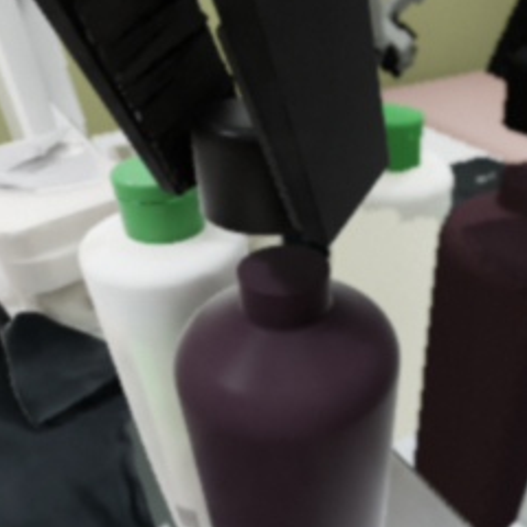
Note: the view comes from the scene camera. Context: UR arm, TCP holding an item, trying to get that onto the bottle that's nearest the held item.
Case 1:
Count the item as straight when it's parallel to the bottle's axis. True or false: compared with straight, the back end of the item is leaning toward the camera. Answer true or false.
false
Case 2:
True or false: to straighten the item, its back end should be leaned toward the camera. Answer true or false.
true
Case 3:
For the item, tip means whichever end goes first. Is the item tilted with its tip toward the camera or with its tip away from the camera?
It's tilted 3° with its tip toward the camera.
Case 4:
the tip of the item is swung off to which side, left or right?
left
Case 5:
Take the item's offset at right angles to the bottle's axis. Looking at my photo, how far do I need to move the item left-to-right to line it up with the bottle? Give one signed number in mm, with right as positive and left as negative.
+2.2 mm
